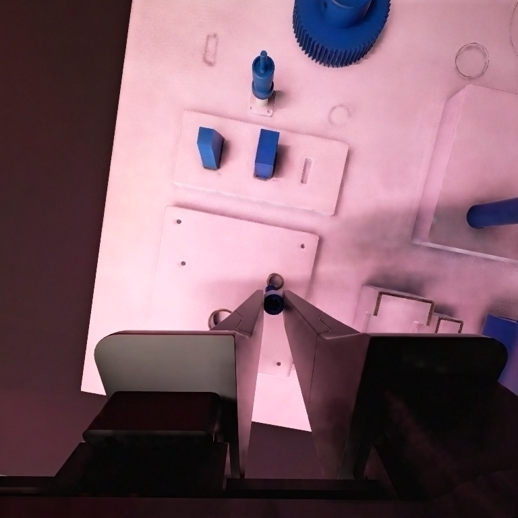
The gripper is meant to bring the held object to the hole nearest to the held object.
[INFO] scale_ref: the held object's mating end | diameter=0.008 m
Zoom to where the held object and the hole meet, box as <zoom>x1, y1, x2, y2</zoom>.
<zoom>210, 230, 310, 330</zoom>
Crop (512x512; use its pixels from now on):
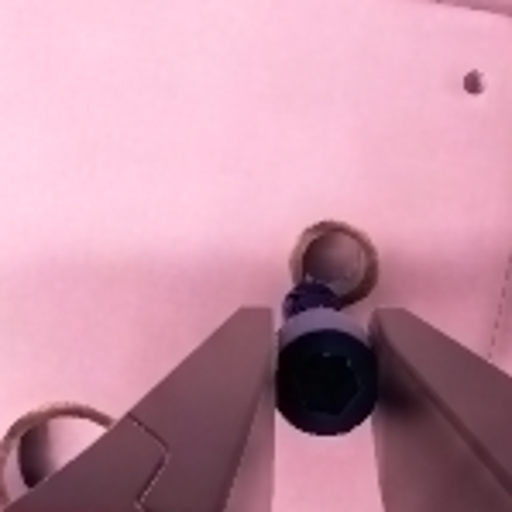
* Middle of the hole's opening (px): (334, 264)
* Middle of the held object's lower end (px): (310, 308)
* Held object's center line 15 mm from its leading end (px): (317, 344)
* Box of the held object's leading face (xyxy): [282, 280, 338, 335]
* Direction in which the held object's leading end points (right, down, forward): [0.00, -0.13, 0.99]
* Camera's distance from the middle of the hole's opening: 13.2 cm
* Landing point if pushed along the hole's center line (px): (309, 305)
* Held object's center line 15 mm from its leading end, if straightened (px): (318, 337)

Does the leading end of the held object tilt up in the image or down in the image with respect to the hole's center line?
Up

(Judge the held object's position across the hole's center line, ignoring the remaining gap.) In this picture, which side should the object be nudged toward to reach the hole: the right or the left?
It should be nudged toward the right.

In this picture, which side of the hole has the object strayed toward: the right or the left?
It has strayed toward the left.

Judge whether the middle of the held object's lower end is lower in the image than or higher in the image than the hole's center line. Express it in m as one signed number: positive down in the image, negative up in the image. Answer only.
0.006

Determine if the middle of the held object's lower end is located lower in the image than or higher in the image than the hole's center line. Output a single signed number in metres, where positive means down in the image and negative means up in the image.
0.006
